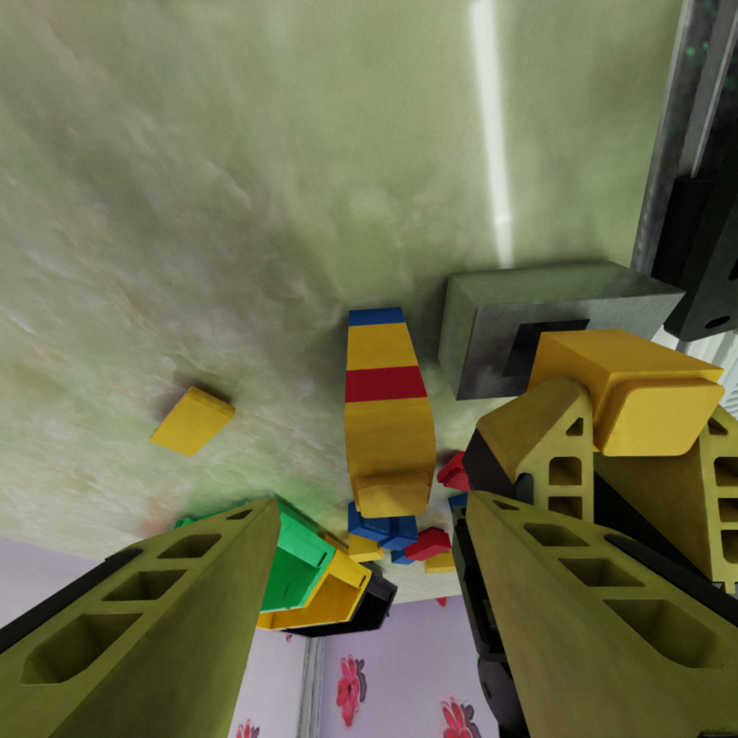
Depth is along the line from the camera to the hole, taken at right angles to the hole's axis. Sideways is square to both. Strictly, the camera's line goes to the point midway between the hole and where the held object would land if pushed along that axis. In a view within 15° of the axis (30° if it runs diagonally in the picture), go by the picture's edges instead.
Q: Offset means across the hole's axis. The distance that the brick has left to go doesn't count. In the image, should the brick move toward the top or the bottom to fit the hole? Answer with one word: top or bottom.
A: bottom
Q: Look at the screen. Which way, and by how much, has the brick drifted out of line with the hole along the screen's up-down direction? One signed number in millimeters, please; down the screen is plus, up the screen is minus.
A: -4 mm
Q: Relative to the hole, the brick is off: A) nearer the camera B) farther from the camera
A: B
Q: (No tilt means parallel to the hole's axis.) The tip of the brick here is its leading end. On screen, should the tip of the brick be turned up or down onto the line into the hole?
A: up
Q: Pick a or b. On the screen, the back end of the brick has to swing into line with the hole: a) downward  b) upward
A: a
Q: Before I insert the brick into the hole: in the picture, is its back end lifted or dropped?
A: Lifted
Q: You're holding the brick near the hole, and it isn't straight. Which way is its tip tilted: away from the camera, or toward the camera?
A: away
